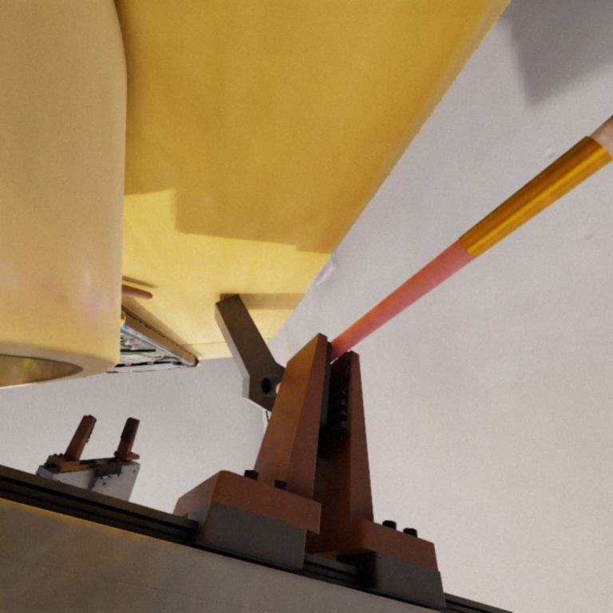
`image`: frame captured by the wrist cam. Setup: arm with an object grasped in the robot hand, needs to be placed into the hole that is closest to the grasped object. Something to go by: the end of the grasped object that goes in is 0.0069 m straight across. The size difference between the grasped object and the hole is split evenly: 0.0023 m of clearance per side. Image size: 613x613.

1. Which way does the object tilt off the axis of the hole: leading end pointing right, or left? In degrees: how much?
Left, 16.4 degrees
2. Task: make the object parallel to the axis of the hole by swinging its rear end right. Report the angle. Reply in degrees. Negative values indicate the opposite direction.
-16.4
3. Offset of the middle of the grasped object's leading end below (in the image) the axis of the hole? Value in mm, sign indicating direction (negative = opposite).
3.1
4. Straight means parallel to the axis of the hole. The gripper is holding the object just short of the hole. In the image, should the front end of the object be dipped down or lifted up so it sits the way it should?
up
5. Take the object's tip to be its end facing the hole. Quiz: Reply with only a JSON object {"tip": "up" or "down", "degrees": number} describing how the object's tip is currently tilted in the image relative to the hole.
{"tip": "down", "degrees": 20.5}
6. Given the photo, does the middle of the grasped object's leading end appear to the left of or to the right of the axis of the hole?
Right
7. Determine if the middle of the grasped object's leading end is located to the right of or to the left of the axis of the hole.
Right
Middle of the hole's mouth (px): x=271, y=385
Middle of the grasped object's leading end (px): x=279, y=391
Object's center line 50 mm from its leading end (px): x=336, y=348
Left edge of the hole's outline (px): x=261, y=385
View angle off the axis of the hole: 10.7 degrees
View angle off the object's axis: 35.4 degrees
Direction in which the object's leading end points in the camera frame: [-0.54, 0.55, 0.64]
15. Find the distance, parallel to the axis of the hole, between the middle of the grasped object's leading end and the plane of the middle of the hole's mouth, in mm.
Hard to tell when looking along the axis: roughly 0 to 11 mm. A side view would help.
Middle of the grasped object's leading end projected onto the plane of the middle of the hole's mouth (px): x=277, y=391
